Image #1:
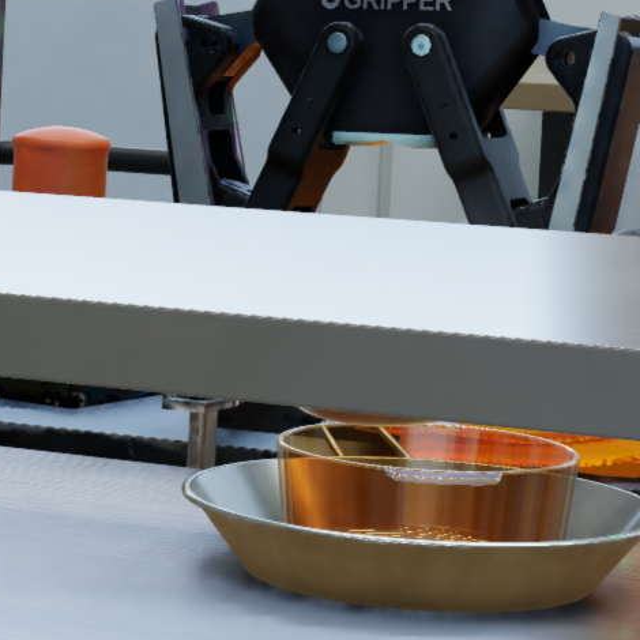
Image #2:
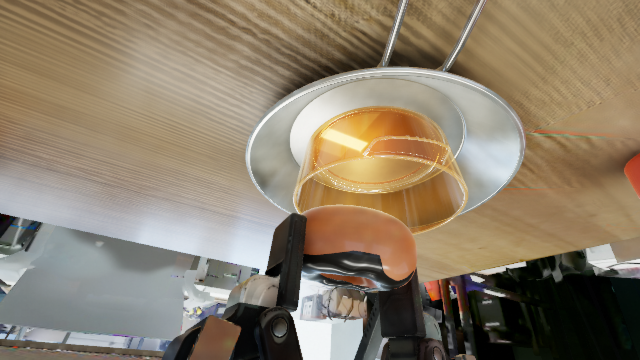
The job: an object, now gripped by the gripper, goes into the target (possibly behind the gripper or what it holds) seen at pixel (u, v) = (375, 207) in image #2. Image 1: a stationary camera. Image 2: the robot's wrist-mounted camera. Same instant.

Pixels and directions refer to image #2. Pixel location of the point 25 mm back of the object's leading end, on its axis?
(346, 274)
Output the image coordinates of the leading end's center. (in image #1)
(380, 408)
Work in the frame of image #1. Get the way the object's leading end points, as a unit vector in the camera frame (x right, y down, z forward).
[0.02, 0.97, 0.23]
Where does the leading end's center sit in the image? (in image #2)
(350, 221)
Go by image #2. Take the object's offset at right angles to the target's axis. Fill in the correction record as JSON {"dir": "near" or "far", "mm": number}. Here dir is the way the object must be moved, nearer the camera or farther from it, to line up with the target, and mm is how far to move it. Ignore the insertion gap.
{"dir": "far", "mm": 5.4}
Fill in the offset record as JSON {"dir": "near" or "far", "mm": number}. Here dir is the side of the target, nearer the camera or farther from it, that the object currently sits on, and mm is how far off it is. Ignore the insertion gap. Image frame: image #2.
{"dir": "near", "mm": 5.4}
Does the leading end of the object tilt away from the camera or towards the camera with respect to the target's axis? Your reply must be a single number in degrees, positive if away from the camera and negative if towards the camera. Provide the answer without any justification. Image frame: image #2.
-6
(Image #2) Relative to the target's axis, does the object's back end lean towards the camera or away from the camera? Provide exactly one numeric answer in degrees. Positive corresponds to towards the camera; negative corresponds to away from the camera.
-6
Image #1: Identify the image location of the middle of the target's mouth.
(427, 445)
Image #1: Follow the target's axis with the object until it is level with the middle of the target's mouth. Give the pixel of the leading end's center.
(378, 442)
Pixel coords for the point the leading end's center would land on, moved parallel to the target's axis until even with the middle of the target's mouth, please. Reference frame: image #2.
(350, 202)
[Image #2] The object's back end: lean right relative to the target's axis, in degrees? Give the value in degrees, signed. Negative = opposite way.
-4
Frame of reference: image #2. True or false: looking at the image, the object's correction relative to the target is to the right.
True
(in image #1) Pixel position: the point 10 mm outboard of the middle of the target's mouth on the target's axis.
(428, 411)
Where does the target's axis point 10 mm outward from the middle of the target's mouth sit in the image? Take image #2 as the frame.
(376, 225)
